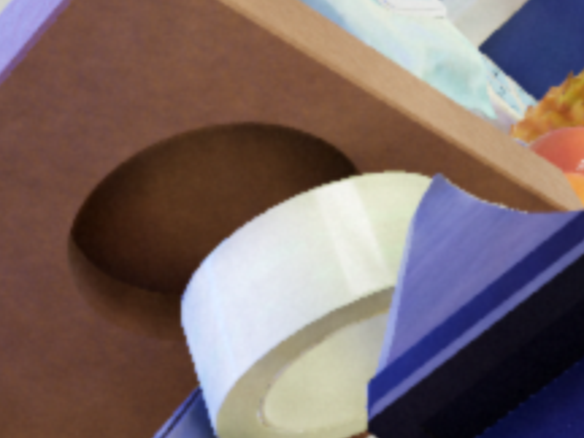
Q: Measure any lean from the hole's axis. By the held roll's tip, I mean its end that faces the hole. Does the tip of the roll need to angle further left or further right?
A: Further right
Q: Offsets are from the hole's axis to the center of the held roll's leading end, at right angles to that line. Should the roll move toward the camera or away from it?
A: away
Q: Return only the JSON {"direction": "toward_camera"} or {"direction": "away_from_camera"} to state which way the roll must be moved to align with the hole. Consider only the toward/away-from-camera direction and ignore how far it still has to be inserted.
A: {"direction": "away_from_camera"}
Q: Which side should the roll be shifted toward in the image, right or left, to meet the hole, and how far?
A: Left, 14 mm
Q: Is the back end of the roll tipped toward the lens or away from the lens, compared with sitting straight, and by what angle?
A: Away from the lens, 13°
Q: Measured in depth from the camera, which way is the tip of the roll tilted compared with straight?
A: Toward the camera
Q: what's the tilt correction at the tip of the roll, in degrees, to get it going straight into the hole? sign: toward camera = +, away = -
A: -13°
